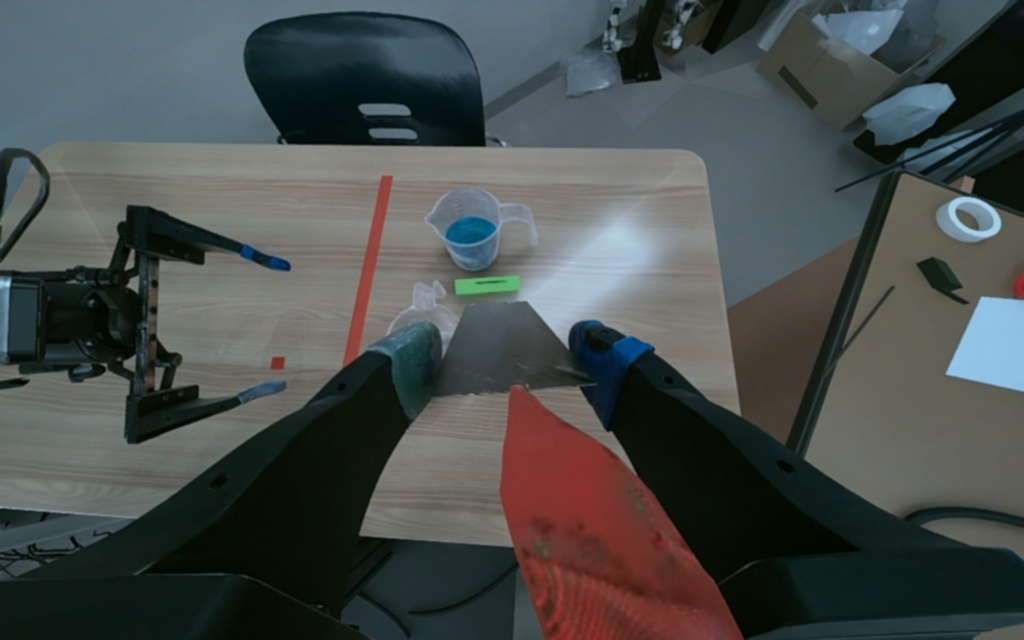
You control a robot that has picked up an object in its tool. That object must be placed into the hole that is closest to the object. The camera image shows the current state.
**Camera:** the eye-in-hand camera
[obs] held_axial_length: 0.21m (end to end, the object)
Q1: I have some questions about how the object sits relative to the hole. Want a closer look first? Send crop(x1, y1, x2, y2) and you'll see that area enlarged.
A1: crop(430, 240, 560, 370)
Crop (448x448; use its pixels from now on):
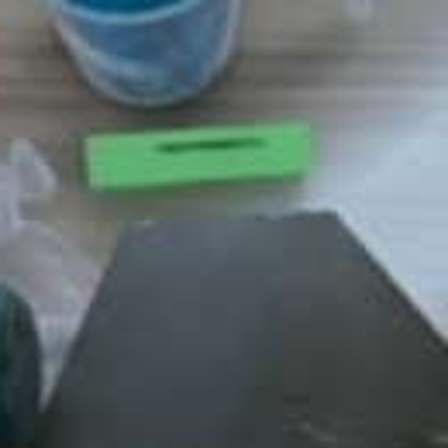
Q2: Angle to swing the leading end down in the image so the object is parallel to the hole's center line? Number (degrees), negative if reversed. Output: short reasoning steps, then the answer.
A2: Leading end at (229, 218)
50 mm back along its center line: (244, 261)
If it were straight, that would be at (231, 238)
The difference has a component of 22.4 px down in the image
At about 6.07 px/mm, that's 22.4 / 6.07 = 3.7 mm
Its rear end leans asin(3.7 / 50) = 4° that way, so its leading end points up in the image
Answer: 4
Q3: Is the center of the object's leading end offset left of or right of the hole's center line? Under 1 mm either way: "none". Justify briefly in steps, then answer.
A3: Leading end at (229, 218), hole at (210, 144)
Gap along the axis ≈ 216.1 mm
Pushed straight in, it lands at (225, 181)
Its miss has a component of 14.6 px right
Scale that way ≈ 2.48 px/mm
Offset = 14.6 / 2.48 = 5.9 mm
Answer: right
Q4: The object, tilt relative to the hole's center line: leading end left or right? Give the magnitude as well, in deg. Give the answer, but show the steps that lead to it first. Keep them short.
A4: Leading end at (229, 218)
50 mm back along its center line: (244, 261)
If it were straight, that would be at (231, 238)
The difference has a component of 13.1 px right
At about 6.11 px/mm, that's 13.1 / 6.11 = 2.1 mm
Its rear end leans asin(2.1 / 50) = 2° that way, so its leading end points left
Answer: left, 2°
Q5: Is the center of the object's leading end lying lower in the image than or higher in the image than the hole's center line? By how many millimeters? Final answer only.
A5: lower, 14.7 mm
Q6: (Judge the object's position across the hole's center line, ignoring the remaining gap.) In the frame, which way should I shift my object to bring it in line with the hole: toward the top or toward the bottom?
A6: top
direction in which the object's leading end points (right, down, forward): [-0.10, -0.19, 0.98]
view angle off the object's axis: 9°
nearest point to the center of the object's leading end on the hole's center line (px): (200, 147)
